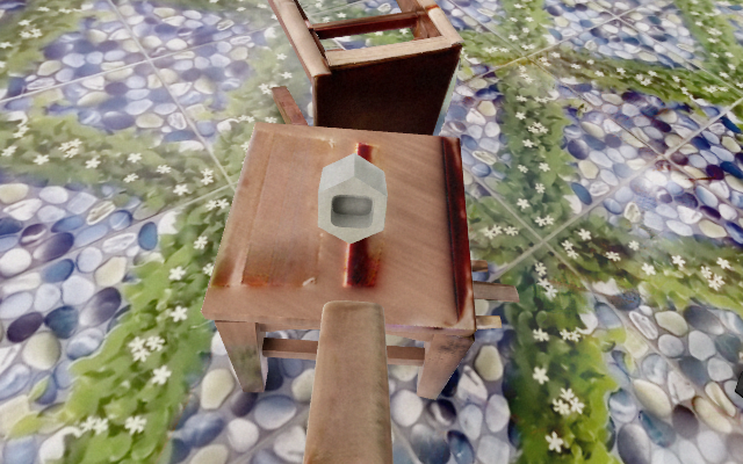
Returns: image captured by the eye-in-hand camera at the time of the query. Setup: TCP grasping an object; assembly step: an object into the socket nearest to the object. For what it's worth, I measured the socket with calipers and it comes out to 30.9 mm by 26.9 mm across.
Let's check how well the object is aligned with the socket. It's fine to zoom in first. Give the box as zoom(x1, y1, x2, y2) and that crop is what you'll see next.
zoom(120, 84, 500, 464)
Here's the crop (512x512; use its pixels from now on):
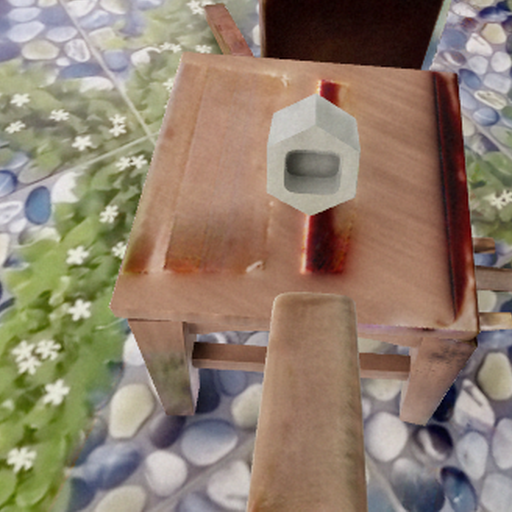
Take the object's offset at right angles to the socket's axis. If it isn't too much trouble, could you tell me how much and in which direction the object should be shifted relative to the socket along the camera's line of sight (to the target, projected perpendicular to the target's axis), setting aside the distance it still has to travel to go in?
2 mm toward the camera
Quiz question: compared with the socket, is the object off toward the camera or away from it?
Away from it
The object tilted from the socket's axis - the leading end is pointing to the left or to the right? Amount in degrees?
Right, 1°
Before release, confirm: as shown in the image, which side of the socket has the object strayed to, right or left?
Right
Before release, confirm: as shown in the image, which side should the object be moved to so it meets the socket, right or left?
Left
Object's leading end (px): (314, 314)
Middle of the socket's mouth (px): (312, 172)
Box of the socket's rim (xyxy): [283, 149, 342, 194]
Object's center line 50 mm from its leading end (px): (309, 437)
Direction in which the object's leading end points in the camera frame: [-0.02, -0.52, 0.85]
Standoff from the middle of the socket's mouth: 105 mm
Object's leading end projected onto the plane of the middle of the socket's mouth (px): (315, 175)
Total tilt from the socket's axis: 1°
